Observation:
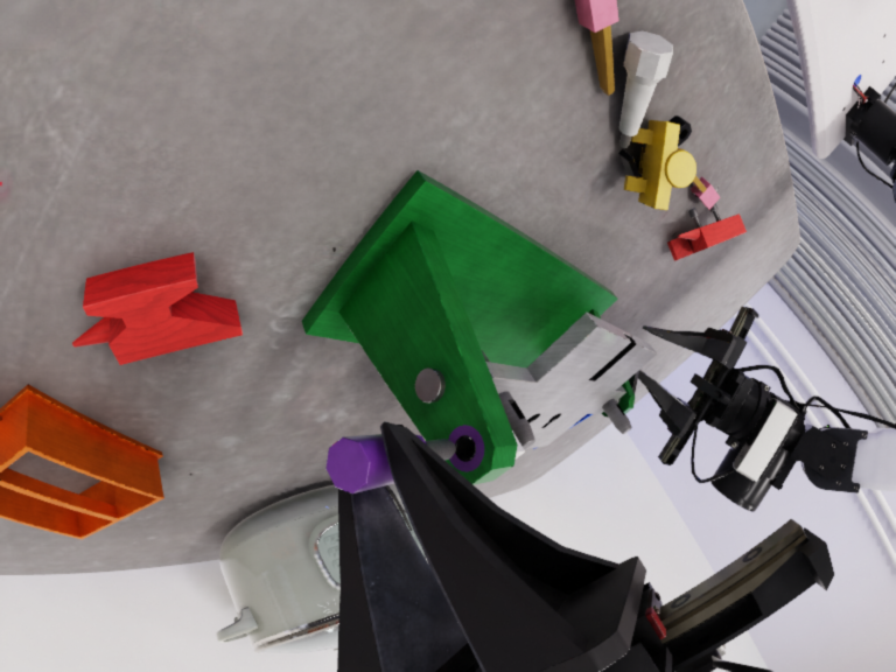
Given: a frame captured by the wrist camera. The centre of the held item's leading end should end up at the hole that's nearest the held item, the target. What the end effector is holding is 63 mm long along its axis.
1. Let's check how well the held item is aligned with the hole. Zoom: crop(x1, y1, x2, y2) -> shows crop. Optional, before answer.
crop(390, 380, 510, 500)
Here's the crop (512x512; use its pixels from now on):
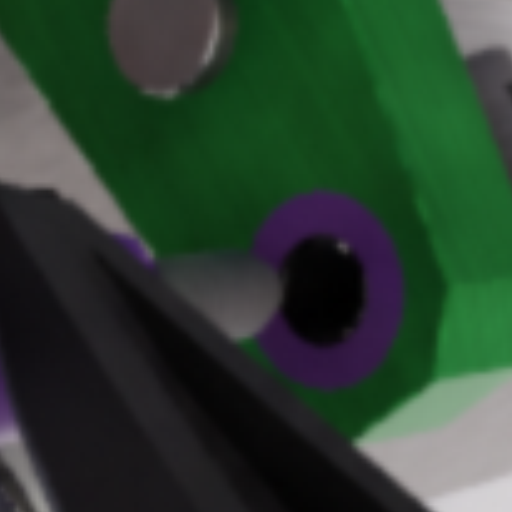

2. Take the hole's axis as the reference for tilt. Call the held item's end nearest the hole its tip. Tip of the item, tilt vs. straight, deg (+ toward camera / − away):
-16°

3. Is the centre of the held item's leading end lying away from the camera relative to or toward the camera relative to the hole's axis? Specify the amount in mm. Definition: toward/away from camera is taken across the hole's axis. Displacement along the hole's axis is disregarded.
4.5 mm away
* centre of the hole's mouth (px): [322, 290]
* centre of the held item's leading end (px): [252, 290]
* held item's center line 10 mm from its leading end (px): [203, 299]
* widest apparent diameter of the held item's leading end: 74 px
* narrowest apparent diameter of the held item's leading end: 67 px
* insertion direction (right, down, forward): [0.65, 0.14, 0.75]
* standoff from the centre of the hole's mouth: 4.3 mm
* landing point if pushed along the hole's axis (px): [283, 288]
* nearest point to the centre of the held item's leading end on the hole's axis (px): [291, 293]
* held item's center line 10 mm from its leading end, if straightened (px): [176, 296]
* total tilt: 16 degrees
